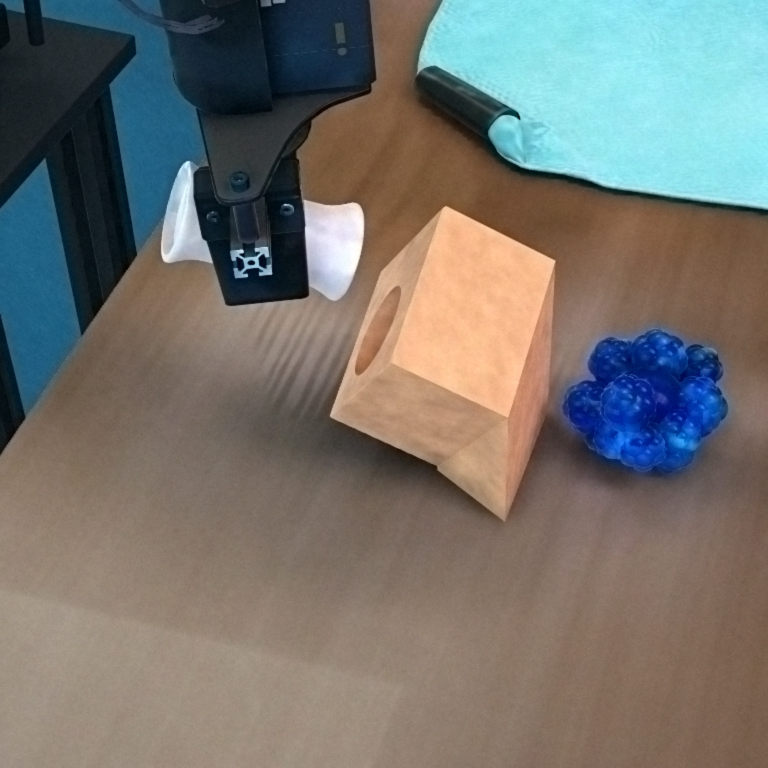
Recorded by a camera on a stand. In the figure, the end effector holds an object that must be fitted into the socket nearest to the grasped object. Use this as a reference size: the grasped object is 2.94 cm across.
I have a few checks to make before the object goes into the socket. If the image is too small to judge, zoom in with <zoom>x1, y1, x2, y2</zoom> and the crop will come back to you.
<zoom>110, 30, 540, 460</zoom>
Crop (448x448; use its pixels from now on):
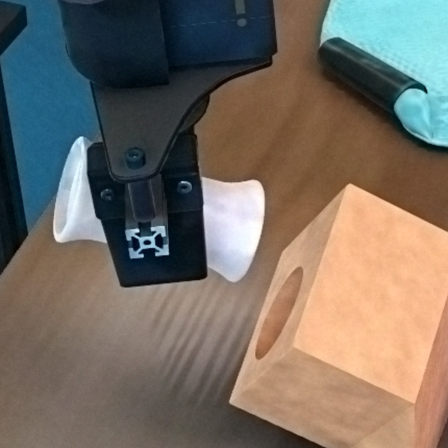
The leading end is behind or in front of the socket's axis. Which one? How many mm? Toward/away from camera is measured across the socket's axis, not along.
10.3 mm in front
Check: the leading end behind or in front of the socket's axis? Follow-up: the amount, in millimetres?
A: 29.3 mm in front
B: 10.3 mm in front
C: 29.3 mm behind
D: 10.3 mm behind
B
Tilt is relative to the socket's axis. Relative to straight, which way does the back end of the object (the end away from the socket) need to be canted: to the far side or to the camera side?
Far side
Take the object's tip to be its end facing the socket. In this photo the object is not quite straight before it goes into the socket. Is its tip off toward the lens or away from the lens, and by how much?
Away from the lens, 7°
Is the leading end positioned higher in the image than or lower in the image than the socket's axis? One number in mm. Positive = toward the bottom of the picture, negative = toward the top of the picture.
-17.1
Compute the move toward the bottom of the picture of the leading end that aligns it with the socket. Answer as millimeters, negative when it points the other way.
17.1
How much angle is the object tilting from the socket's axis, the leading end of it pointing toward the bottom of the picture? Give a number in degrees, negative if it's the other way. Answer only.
-12
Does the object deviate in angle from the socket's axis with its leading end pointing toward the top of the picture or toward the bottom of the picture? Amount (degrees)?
12° up
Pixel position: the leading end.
(246, 231)
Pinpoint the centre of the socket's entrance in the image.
(278, 313)
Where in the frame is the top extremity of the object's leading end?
(258, 181)
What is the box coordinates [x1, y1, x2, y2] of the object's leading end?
[228, 180, 265, 282]
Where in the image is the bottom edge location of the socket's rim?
(256, 359)
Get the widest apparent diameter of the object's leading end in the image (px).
104
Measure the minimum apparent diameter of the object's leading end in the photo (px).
30
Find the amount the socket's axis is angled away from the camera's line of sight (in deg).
78
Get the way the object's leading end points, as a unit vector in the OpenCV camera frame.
[0.93, 0.20, 0.32]
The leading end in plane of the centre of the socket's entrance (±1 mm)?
No
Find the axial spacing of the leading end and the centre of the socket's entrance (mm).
20.8
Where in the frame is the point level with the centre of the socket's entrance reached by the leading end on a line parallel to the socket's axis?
(310, 262)
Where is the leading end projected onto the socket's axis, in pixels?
(215, 283)
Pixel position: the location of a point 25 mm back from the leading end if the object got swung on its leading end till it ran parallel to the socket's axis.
(166, 193)
